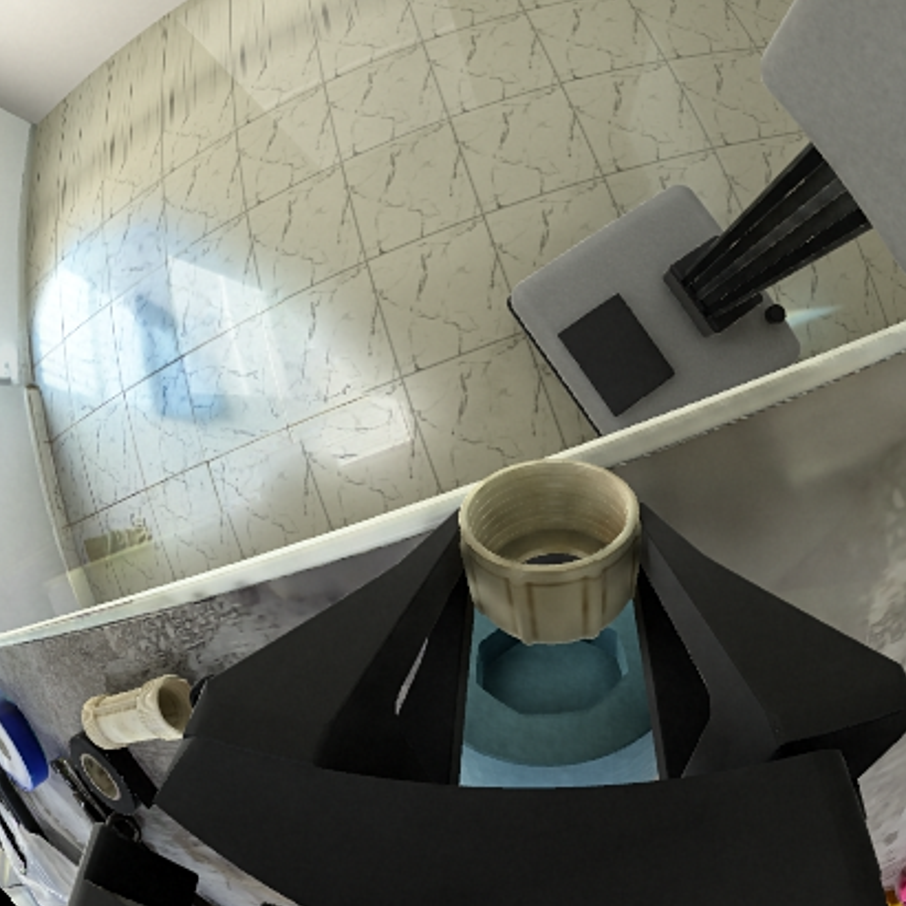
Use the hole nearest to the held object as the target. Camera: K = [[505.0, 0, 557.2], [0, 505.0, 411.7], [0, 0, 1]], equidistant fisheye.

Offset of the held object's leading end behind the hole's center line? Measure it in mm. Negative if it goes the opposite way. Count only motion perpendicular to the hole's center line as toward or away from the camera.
-4.2

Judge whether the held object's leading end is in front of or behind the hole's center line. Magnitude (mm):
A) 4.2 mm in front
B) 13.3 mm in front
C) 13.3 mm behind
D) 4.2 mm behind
A

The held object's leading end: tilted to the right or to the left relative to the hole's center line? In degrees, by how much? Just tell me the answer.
Right, 1 degree

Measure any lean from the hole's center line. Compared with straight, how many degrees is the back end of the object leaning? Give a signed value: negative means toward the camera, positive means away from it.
-11°

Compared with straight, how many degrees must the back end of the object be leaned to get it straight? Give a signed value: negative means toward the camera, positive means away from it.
+11°

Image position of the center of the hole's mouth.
(550, 658)

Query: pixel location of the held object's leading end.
(554, 587)

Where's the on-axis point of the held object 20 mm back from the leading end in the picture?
(549, 524)

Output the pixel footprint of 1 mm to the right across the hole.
3.6

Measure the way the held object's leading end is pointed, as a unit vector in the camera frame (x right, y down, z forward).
[0.05, 0.88, 0.47]

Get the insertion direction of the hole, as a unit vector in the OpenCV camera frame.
[0.05, 0.95, 0.29]

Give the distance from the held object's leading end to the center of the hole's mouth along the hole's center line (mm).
28.3 mm

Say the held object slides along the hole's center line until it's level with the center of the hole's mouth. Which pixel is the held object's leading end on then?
(559, 667)

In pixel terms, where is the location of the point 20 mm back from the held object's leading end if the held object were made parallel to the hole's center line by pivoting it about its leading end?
(549, 515)

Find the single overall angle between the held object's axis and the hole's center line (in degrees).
11 degrees
